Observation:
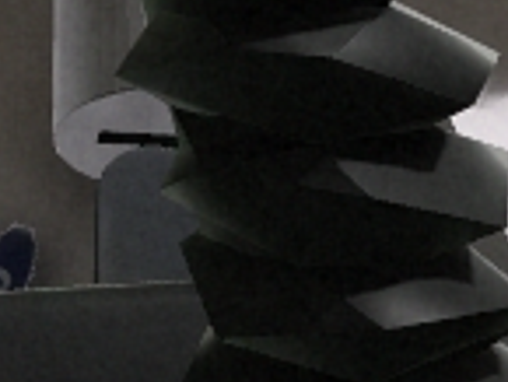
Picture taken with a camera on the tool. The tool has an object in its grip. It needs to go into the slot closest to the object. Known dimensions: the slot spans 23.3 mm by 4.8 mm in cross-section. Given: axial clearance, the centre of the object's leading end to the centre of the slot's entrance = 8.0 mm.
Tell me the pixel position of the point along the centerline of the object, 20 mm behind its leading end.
(161, 248)

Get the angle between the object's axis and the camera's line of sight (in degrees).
54°

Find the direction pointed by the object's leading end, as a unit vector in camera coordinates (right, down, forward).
[-0.08, -0.79, 0.61]

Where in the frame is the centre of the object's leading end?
(158, 151)

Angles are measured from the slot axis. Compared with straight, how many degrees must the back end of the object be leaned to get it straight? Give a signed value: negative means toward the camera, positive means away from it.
+8°

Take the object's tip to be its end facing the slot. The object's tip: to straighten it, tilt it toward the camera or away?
Toward, by 8°.

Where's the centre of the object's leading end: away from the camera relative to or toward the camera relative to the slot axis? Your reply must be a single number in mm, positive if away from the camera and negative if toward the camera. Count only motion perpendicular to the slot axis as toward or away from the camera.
-11.1

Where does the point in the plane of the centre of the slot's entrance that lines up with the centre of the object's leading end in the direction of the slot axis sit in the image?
(156, 110)

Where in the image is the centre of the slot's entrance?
(161, 140)

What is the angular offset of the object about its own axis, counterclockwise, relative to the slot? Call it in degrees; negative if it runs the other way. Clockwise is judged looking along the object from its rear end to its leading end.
-3
